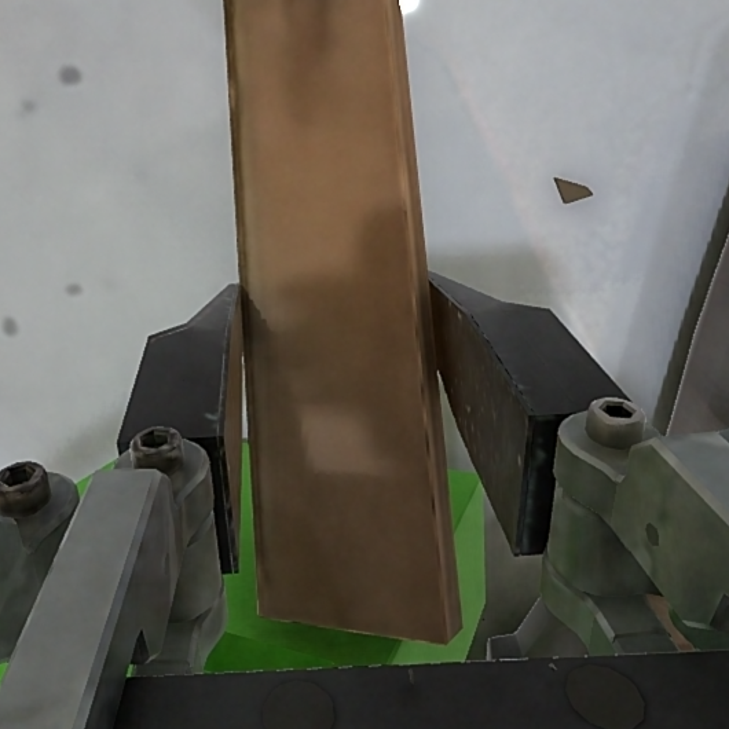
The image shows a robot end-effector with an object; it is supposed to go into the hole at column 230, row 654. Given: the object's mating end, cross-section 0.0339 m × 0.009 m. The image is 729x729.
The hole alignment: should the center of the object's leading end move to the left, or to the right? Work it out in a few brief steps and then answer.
Leading end at (356, 627), hole at (230, 654)
Gap along the axis ≈ 5.0 mm
Pushed straight in, it lands at (358, 653)
Its miss has a component of 127.9 px to the right
Scale that way ≈ 5.84 px/mm
Offset = 127.9 / 5.84 = 21.9 mm
Answer: left

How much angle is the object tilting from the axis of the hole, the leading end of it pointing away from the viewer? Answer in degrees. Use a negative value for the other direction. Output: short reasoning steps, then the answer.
If it were straight, the object would be seen about 54° from end-on
It's seen about 74° from end-on
Its back end leans 74 - 54 = 20° away from the viewer, so its leading end points toward the viewer
Answer: -20

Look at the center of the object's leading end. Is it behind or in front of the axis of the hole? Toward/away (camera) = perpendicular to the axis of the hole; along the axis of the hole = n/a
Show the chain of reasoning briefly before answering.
Leading end at (356, 627), hole at (230, 654)
Gap along the axis ≈ 5.0 mm
Pushed straight in, it lands at (358, 653)
Its miss has a component of 9.2 px toward the viewer
Scale that way ≈ 3.94 px/mm
Offset = 9.2 / 3.94 = 2.3 mm
Answer: in front

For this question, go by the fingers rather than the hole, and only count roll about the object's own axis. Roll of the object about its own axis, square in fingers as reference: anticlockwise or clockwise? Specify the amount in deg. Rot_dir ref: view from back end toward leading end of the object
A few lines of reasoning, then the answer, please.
Across its leading end, its midline runs from (270, 618) to (456, 638)
Square in the fingers, that would run from (256, 632) to (457, 622)
So it's rolled about 29° clockwise
Answer: 29 degrees clockwise

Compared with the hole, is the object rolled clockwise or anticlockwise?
clockwise

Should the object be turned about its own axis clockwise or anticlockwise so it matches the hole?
anticlockwise

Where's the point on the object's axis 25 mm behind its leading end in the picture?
(345, 475)

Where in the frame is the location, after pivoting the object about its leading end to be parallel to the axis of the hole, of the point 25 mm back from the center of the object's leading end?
(348, 489)
